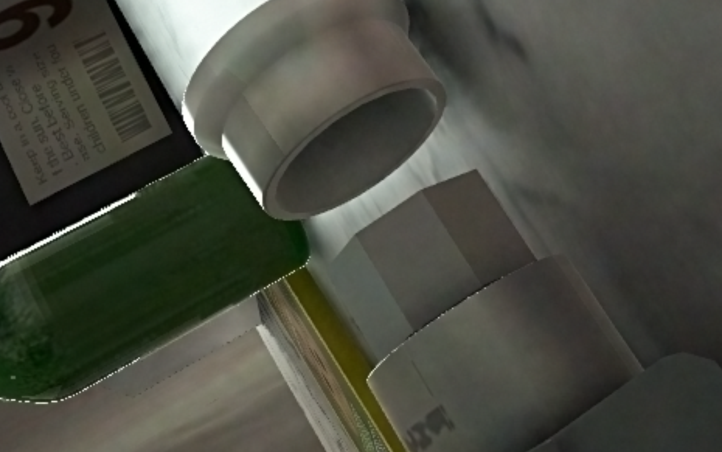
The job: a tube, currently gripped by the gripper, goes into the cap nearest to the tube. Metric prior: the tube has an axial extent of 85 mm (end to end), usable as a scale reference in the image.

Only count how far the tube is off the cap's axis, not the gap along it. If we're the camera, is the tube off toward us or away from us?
toward us
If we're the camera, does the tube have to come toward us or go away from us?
away from us
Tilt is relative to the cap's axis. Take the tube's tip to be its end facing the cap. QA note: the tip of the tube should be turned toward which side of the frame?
Left
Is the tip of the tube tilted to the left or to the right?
The tip is tilted to the right.
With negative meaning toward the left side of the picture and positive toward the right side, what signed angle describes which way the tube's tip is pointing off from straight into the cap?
+3°
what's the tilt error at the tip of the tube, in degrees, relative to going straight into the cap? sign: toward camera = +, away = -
+4°
